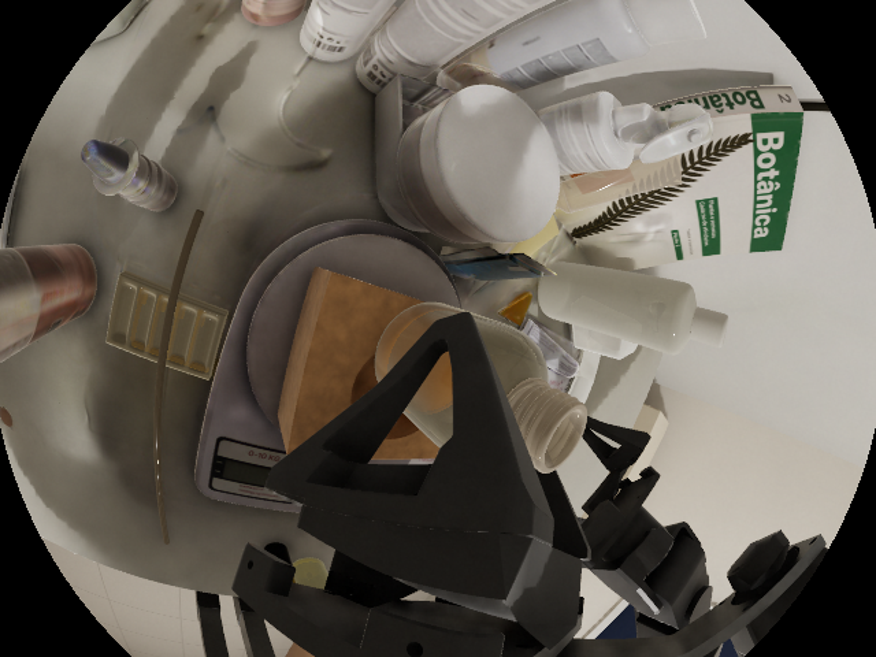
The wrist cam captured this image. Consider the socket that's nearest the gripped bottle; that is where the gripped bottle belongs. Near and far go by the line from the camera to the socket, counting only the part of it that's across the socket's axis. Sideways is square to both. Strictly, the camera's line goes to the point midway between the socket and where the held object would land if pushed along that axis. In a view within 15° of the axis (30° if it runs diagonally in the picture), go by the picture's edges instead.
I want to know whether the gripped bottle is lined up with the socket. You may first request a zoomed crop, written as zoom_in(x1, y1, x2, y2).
zoom_in(330, 160, 710, 540)
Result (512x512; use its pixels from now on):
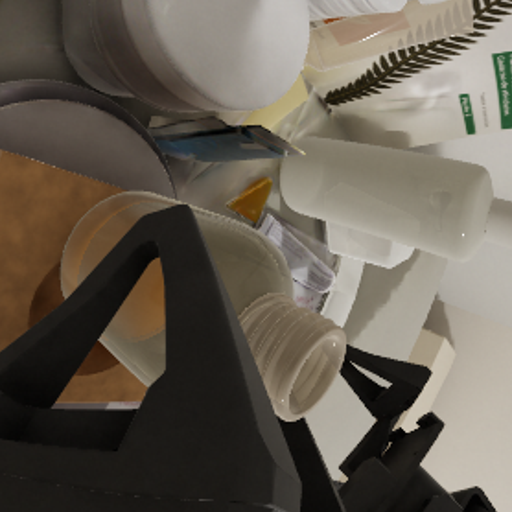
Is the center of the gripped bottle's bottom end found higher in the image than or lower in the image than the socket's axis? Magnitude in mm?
21.8 mm higher
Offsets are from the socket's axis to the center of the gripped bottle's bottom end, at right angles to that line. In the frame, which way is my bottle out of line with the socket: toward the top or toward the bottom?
top
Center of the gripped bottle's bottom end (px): [125, 261]
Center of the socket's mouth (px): [98, 313]
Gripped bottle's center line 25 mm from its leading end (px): [164, 285]
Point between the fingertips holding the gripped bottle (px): [210, 277]
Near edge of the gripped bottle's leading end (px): [77, 220]
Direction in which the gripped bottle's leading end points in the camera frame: [-0.55, -0.25, 0.80]
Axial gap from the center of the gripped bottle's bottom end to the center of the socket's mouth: 2.6 mm
